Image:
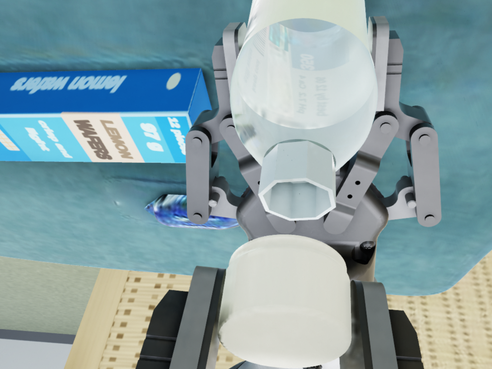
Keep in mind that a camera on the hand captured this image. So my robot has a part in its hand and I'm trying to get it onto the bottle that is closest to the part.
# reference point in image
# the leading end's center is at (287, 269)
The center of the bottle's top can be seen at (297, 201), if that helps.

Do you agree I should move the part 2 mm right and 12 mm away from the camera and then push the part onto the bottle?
Not yet. Tilt the part's tail end 8.4° away from the camera, pivoting on its leading end. Then make that move, and guide it straight on.
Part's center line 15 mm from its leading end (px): (284, 326)
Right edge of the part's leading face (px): (346, 273)
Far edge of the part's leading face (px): (286, 299)
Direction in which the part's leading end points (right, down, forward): [0.05, -0.68, 0.73]
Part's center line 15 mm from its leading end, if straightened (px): (283, 330)
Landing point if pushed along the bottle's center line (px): (293, 177)
